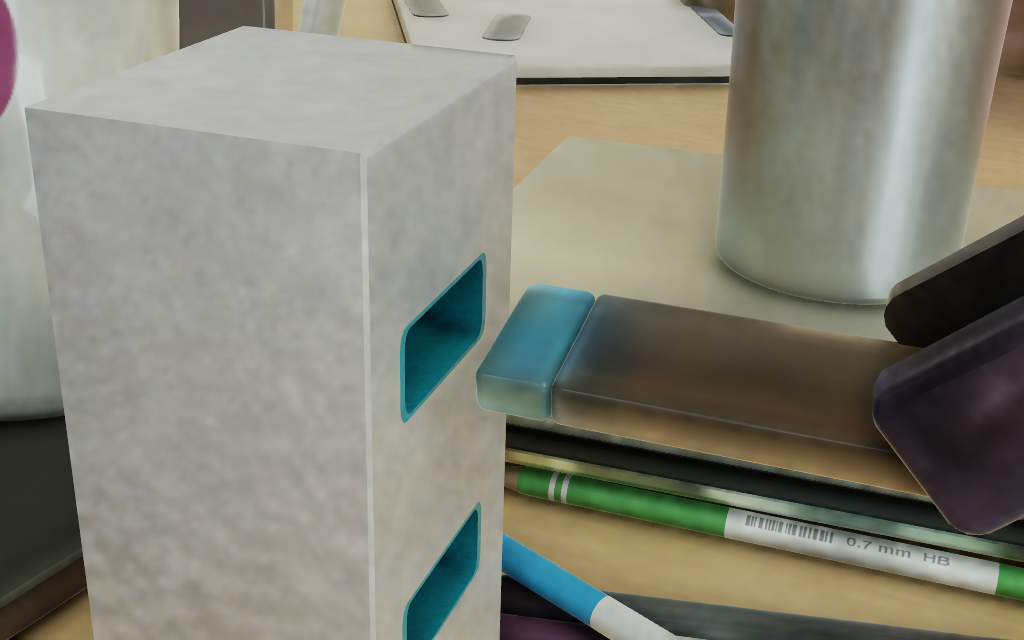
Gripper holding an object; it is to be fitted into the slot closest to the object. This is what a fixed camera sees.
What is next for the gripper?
Twist the object 11° clockwise, as seen from its rear end. Then guide it straight in.
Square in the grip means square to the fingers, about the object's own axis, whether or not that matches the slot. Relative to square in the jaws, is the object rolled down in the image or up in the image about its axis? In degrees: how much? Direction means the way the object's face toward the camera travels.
down, 11°
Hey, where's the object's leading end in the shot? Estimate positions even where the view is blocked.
(502, 342)
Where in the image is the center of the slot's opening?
(446, 333)
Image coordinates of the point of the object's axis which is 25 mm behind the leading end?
(675, 373)
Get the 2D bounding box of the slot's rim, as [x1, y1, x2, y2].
[404, 256, 483, 419]
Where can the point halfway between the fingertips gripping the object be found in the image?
(915, 398)
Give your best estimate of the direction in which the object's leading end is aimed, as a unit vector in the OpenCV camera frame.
[-0.94, -0.16, 0.29]
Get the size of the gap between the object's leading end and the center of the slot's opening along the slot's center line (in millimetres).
8.5 mm
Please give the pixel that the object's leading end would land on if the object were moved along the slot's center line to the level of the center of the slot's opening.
(446, 332)
